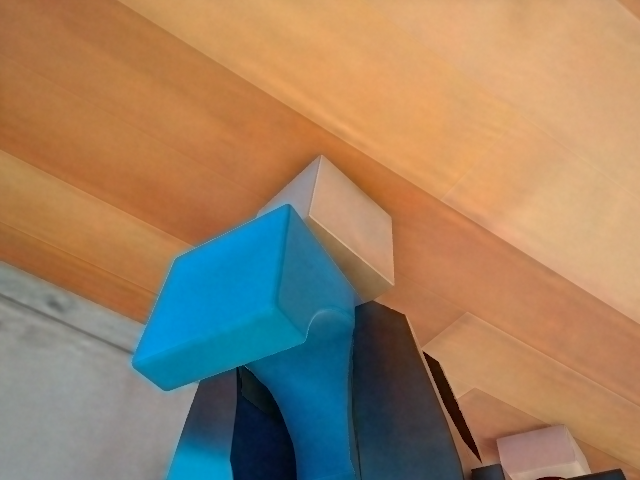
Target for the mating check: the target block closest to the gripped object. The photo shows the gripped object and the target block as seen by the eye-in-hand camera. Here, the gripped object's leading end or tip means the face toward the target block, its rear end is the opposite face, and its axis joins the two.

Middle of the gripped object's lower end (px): [305, 317]
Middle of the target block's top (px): [312, 282]
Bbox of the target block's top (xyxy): [231, 213, 397, 338]
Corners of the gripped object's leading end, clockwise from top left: [173, 256], [289, 199], [414, 368], [316, 398]
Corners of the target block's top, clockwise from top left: [231, 278], [308, 213], [397, 287], [316, 338]
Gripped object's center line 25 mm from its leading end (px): [297, 414]
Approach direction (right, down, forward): [0.10, -0.61, 0.79]
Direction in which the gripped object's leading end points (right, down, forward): [0.04, -0.62, 0.79]
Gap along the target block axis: 9.2 mm
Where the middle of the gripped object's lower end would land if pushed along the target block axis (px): [310, 290]
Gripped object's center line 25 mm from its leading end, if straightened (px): [290, 413]
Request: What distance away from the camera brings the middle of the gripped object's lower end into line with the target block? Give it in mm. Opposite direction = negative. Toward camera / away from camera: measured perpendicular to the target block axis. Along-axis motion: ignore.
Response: -2.8
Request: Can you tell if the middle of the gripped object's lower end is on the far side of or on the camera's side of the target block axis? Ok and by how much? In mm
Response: Far side, 2.8 mm
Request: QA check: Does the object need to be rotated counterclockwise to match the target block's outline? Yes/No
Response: Yes
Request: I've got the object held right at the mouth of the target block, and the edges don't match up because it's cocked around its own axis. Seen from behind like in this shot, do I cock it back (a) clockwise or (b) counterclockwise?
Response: b
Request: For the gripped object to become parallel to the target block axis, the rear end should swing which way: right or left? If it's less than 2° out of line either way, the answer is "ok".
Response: Left
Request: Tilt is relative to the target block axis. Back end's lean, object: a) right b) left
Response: a
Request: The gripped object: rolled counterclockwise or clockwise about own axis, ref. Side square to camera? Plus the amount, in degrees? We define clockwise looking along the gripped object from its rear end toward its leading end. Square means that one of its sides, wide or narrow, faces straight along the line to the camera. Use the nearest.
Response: Counterclockwise, 35°
